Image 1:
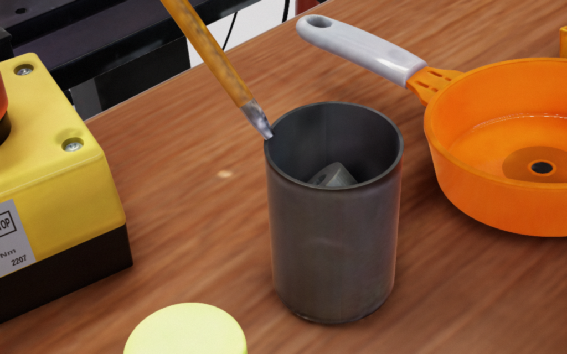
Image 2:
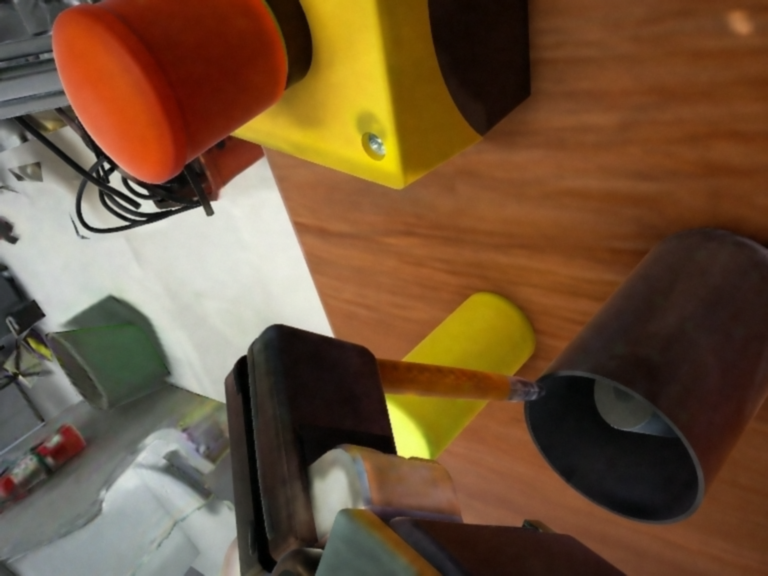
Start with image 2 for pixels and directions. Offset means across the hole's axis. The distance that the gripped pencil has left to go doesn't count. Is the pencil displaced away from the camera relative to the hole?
Yes

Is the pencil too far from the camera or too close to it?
Too far from the camera, by 4.8 mm.

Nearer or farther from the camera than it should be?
farther

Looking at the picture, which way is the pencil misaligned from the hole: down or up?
Down

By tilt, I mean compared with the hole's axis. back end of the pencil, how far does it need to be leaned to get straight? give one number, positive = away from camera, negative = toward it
+6°

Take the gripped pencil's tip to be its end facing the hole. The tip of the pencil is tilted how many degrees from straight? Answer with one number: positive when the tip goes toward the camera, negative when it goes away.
-6°

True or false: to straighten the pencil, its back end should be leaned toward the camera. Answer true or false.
false

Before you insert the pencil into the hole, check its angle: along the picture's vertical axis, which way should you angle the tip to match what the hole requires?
Down
